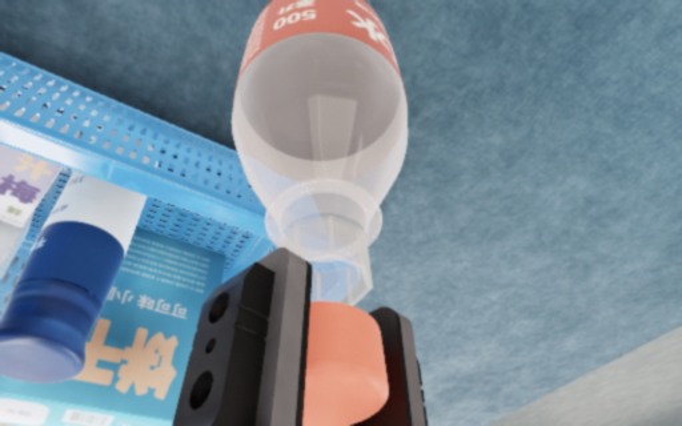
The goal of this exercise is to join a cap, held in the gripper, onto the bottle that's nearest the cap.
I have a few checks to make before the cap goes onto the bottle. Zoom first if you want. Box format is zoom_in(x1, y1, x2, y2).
zoom_in(190, 146, 470, 426)
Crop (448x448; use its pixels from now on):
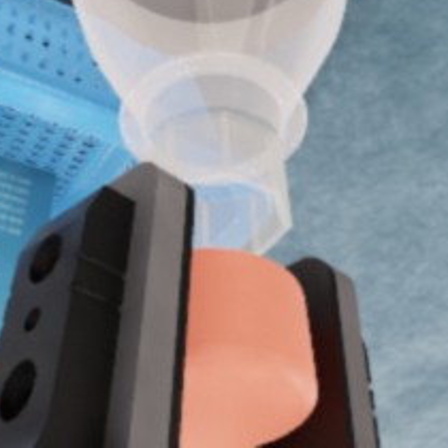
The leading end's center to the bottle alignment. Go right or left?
Right
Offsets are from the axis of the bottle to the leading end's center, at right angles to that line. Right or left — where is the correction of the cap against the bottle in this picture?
Right
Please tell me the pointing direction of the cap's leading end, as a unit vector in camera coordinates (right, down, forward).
[-0.07, -0.69, 0.72]
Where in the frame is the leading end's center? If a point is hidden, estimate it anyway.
(203, 301)
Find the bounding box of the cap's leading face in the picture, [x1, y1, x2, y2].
[103, 241, 301, 351]
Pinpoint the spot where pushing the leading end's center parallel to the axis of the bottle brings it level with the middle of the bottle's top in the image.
(202, 235)
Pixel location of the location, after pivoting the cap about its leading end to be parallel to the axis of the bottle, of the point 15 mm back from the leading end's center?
(205, 402)
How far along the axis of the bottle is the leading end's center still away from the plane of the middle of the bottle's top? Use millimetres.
11.7 mm
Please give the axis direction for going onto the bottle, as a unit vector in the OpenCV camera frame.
[-0.05, -0.70, 0.71]
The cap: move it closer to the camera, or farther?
Closer
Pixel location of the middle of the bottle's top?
(215, 223)
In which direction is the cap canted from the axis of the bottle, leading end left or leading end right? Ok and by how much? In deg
Left, 1°
